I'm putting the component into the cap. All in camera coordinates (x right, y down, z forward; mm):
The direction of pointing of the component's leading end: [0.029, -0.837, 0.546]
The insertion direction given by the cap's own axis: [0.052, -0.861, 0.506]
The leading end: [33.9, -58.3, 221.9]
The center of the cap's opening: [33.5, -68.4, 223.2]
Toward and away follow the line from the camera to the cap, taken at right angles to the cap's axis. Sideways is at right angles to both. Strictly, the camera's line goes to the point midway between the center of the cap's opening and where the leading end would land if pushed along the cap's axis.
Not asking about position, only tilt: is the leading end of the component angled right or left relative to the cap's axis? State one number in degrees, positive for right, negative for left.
-2
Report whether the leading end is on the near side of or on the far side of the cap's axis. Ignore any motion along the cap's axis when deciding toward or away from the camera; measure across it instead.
far side
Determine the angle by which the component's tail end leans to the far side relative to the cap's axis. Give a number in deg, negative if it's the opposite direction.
-2
